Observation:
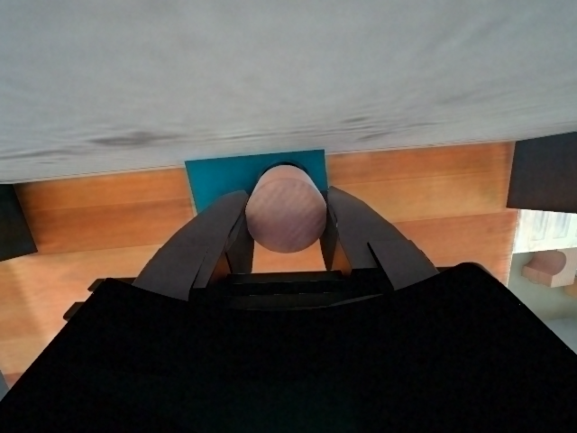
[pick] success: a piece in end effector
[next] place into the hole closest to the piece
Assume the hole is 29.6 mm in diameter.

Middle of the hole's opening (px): (284, 188)
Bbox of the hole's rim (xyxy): [255, 158, 313, 216]
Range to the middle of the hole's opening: 9.8 cm
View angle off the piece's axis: 17°

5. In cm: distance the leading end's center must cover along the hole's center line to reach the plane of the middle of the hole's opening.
Can't tell exactly from nearly end-on: roughly 0.40 to 1.50 cm. A look from the side would help.
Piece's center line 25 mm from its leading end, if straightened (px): (287, 201)
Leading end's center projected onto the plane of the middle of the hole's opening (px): (285, 194)

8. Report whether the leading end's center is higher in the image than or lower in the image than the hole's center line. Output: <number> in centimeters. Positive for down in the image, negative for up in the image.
0.29

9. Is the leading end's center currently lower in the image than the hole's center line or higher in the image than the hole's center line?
Lower

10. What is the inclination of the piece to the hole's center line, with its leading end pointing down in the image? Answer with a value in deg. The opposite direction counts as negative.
-12

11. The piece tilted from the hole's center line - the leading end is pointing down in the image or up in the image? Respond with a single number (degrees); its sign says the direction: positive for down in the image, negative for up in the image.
-12
